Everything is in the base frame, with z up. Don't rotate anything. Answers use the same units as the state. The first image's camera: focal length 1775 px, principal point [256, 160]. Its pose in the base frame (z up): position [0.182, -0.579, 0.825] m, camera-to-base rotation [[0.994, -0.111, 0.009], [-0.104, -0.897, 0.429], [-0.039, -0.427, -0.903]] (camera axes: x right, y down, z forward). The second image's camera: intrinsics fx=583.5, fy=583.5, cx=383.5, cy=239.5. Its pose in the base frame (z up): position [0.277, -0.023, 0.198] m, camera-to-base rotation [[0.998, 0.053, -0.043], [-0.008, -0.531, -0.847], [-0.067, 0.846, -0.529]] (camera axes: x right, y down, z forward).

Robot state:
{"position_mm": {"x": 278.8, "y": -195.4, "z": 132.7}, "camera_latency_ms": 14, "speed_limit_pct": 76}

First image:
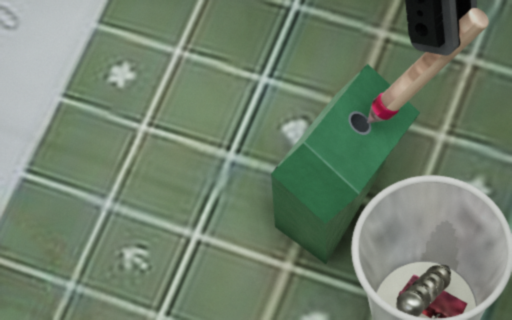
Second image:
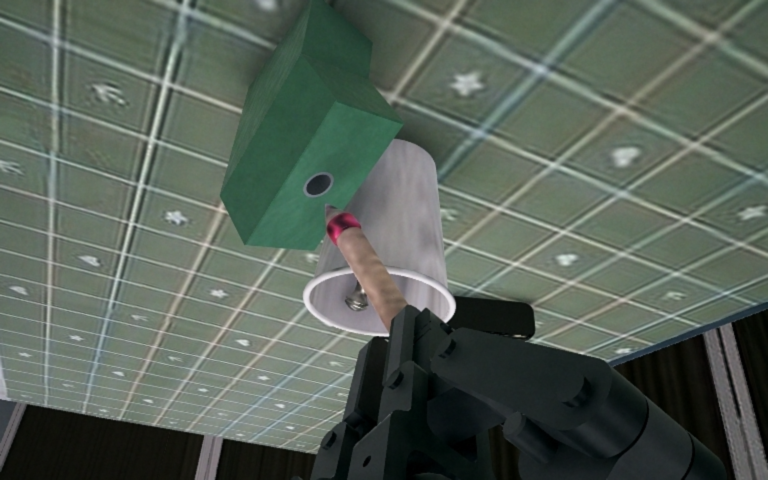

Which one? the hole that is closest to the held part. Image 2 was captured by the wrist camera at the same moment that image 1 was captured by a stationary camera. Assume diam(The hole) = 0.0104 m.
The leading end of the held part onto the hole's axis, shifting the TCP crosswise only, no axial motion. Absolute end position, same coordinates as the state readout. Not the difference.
{"x": 279.2, "y": -191.5, "z": 132.1}
